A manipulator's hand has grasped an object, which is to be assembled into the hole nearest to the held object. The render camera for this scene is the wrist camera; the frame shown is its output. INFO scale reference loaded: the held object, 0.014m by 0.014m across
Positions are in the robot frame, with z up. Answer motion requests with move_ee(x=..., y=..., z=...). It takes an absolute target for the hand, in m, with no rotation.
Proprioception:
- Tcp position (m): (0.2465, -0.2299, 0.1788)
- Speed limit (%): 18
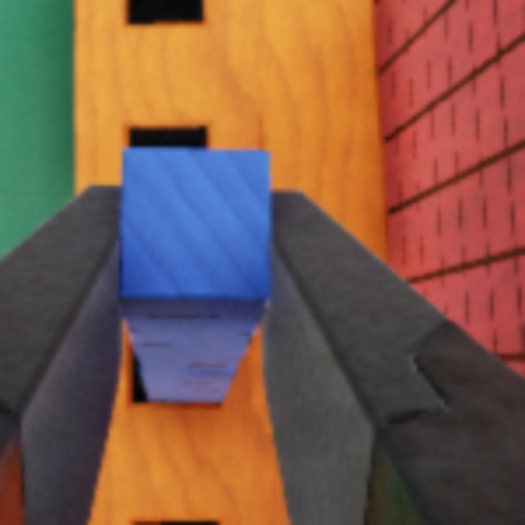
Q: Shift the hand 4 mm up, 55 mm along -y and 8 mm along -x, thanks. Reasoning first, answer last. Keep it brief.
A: Now at (0.2465, -0.2299, 0.1788)
Move by (-0.0080, -0.0550, 0.0040)
x: 0.2465 - 0.0080 = 0.2385
y: -0.2299 - 0.0550 = -0.2849
z: 0.1788 + 0.0040 = 0.1828
Answer: move_ee(x=0.2385, y=-0.2849, z=0.1828)
